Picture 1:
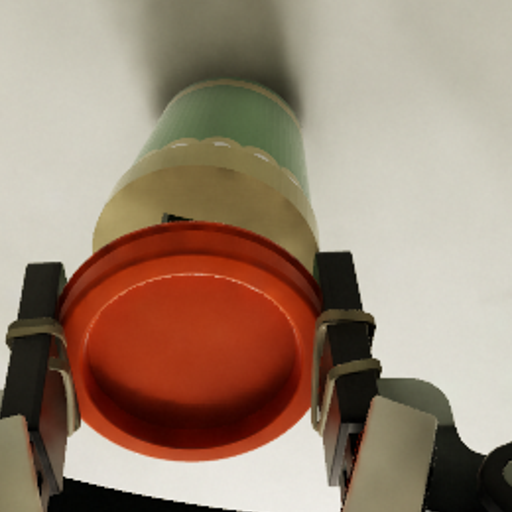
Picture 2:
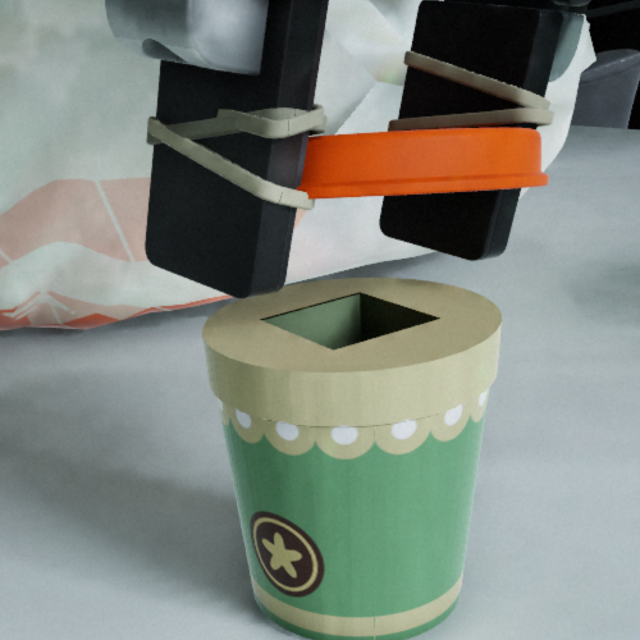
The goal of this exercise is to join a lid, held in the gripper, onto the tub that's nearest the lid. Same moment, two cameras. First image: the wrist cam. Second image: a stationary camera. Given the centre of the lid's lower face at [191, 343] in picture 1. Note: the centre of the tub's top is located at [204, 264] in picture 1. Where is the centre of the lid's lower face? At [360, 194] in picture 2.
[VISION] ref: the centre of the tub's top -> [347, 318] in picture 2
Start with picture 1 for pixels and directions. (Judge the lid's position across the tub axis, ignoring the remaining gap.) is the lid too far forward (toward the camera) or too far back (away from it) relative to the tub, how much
too far back, 3.0 mm
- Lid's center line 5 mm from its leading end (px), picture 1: [191, 360]
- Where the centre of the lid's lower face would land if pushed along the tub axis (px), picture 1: [205, 276]
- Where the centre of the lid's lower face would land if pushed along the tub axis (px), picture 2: [363, 321]
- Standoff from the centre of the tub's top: 19.8 mm
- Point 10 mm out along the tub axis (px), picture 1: [197, 296]
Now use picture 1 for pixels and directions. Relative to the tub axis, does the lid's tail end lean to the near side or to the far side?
Near side
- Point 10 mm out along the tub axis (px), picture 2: [345, 257]
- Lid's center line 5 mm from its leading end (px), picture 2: [360, 159]
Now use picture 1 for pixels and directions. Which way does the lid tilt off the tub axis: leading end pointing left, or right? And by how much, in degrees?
Left, 7.7°
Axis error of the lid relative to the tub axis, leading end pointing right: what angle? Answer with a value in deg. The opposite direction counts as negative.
-7.7
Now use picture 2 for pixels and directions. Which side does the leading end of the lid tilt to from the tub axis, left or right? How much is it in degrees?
Left, 1.4°
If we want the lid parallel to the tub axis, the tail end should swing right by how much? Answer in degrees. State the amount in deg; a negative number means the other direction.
-1.4
